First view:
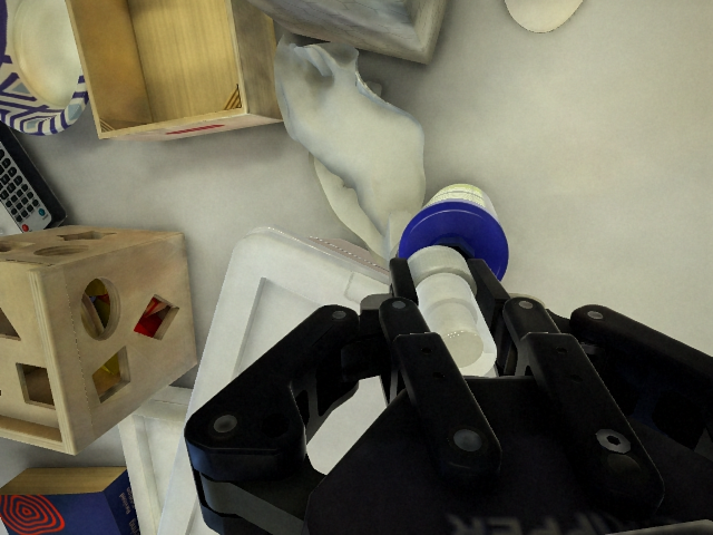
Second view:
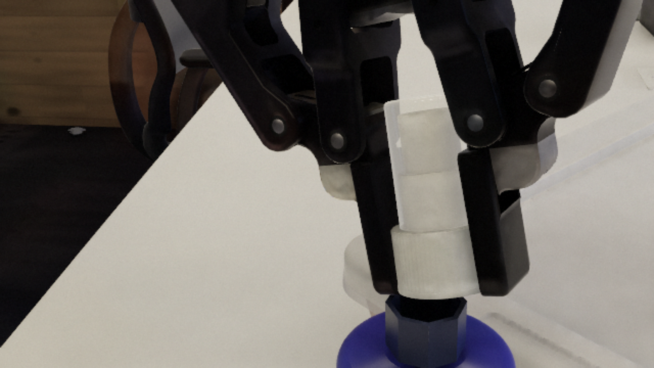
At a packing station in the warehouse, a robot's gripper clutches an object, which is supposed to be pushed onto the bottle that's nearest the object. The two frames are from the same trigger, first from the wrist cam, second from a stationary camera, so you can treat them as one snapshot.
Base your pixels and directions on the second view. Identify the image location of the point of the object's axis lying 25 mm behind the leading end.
[437, 193]
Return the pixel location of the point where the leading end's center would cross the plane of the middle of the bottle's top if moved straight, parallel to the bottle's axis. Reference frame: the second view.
[449, 301]
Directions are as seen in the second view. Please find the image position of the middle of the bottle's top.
[425, 301]
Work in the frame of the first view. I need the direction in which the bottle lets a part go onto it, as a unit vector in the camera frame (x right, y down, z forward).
[0.26, -0.25, 0.93]
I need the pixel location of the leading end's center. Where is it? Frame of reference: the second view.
[449, 284]
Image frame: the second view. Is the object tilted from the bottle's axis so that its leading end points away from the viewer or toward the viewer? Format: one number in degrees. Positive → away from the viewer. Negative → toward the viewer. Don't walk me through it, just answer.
-19
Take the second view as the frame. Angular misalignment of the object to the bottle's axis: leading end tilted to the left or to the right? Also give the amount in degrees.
9° right
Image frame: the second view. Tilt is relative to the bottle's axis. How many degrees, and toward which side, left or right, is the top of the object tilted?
9 degrees, left
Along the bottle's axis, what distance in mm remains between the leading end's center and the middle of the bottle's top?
5.4 mm
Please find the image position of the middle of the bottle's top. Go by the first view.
[449, 267]
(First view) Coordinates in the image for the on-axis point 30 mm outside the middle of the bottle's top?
[445, 288]
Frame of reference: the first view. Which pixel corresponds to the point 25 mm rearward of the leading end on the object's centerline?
[445, 310]
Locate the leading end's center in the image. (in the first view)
[434, 275]
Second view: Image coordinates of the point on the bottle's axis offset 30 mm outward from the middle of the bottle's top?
[426, 204]
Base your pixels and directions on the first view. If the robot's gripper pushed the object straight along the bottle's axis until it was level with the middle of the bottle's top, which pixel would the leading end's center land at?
[435, 271]
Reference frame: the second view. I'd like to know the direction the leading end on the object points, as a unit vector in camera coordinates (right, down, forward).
[0.15, 0.98, 0.10]
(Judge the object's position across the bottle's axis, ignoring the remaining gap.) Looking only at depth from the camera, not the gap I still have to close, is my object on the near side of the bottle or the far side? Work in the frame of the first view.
It's on the far side.
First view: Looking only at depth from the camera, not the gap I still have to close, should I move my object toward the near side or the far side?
Toward the near side.
